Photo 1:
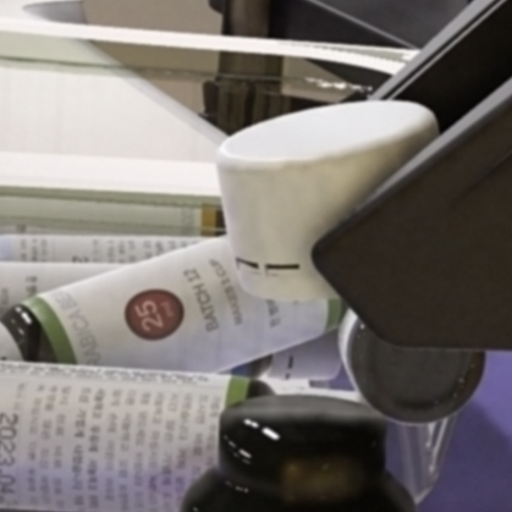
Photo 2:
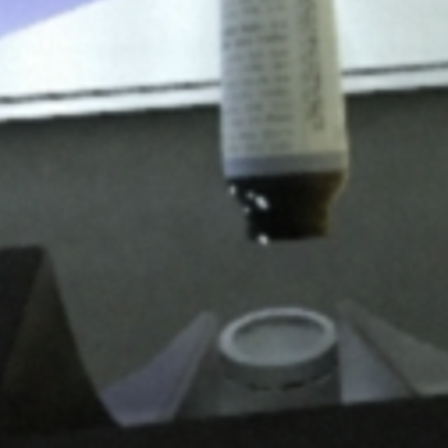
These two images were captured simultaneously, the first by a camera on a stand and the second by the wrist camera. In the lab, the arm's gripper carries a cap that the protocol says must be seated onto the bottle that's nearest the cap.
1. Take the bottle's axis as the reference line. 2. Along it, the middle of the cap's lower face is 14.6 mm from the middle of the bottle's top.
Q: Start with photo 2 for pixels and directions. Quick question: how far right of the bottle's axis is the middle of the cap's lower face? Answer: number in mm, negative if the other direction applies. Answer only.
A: -2.9
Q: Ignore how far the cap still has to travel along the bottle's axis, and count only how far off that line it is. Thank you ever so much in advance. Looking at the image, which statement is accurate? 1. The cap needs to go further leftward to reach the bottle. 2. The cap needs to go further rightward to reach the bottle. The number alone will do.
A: 2
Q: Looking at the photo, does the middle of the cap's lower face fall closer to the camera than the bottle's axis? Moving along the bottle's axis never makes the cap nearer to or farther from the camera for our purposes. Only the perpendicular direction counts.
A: Yes
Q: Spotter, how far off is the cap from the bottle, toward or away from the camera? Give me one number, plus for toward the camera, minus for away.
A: +4.1 mm
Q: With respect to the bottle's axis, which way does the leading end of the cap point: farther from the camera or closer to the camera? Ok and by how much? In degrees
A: 13° closer
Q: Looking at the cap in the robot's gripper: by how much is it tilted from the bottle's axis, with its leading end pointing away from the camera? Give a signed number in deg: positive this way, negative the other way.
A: -13
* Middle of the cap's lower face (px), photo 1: (348, 263)
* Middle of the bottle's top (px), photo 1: (304, 419)
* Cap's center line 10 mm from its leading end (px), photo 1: (330, 164)
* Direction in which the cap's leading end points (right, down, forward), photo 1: [0.15, 0.96, 0.25]
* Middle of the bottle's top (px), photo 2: (289, 236)
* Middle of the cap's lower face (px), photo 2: (278, 334)
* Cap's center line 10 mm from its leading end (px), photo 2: (281, 399)
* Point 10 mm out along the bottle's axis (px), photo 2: (293, 299)
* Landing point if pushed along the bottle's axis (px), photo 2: (274, 239)
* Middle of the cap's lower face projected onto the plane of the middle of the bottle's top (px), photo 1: (340, 409)
